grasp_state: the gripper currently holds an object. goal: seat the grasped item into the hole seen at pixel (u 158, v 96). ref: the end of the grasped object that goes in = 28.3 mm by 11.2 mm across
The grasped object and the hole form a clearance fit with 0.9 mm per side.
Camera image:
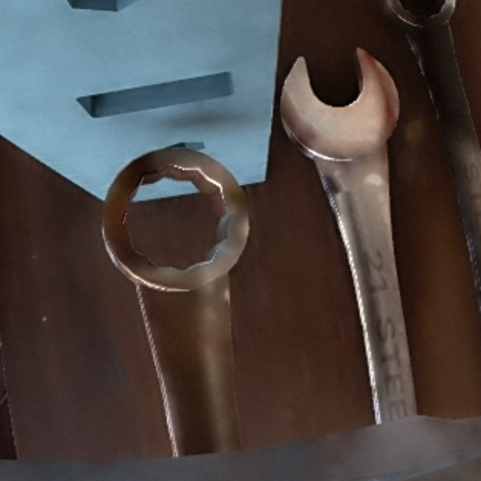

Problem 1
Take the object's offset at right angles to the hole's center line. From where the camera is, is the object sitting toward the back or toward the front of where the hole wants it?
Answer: back
